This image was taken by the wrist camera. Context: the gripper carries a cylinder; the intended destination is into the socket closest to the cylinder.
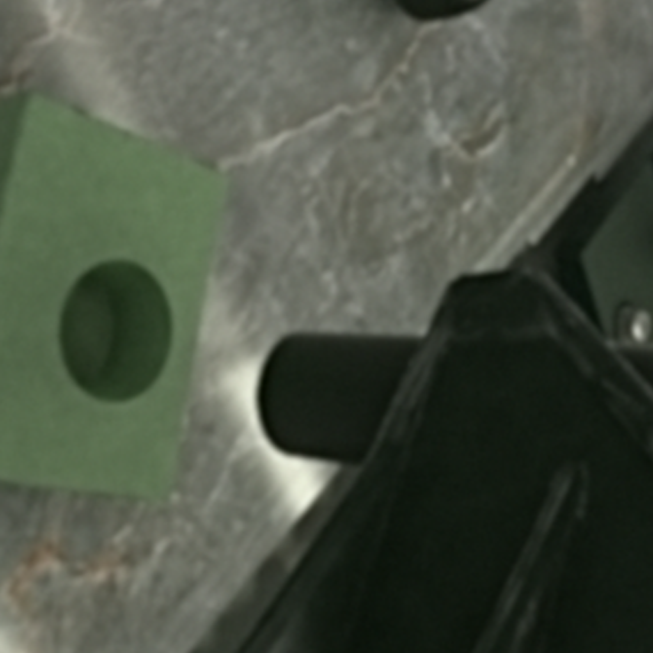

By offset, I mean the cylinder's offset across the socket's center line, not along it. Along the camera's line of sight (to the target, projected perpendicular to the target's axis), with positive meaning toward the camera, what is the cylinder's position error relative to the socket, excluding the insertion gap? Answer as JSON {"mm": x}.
{"mm": -16.6}

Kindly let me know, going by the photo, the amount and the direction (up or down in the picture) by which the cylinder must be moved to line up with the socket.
Up, 7.1 mm

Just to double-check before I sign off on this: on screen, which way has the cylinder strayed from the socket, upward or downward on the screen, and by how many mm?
Downward, 7.1 mm
